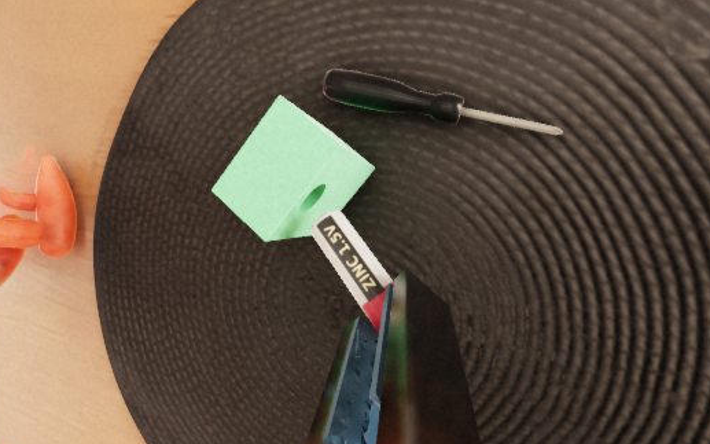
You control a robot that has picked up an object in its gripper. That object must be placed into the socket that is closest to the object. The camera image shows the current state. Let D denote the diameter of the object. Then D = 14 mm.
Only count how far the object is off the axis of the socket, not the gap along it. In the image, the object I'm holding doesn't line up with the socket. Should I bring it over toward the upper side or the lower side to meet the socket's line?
upper

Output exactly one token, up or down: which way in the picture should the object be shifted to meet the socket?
up

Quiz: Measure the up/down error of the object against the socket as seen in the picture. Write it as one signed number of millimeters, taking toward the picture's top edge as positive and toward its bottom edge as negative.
-3 mm

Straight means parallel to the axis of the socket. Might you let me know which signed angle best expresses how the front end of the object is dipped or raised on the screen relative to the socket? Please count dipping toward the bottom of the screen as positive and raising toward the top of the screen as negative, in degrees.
-11°

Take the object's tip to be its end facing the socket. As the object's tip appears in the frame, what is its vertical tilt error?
Tip tilted up

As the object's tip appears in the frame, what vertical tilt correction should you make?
Tip tilted down

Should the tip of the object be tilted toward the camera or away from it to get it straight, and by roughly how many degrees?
Toward the camera, 15°

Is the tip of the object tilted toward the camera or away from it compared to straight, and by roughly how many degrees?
Away from the camera, 15°
